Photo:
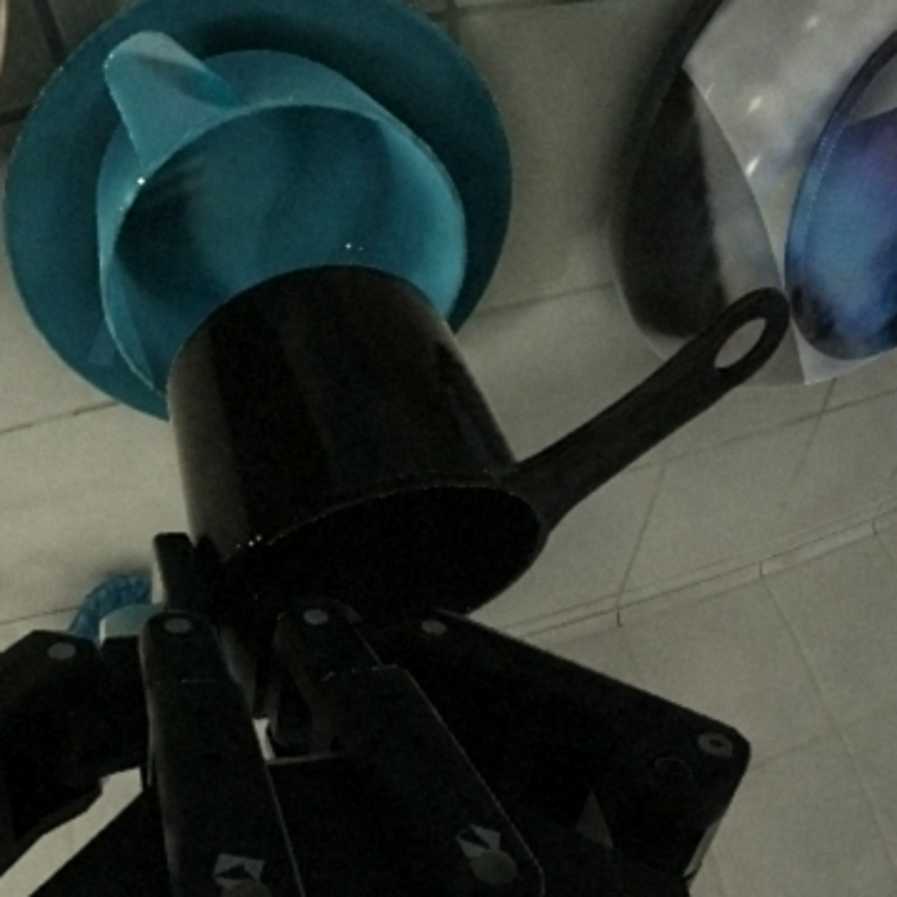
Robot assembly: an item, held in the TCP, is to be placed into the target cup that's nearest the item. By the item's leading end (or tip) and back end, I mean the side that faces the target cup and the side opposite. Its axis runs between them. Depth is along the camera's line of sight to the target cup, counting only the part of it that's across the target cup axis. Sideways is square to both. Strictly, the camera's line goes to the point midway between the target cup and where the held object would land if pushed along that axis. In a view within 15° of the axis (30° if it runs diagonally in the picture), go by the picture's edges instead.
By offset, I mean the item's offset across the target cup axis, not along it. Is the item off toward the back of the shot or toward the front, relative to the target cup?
Toward the back

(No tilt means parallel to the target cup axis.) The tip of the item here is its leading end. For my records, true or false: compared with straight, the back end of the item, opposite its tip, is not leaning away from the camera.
False

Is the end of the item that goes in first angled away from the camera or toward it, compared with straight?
toward

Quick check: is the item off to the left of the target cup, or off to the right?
It's off to the left.
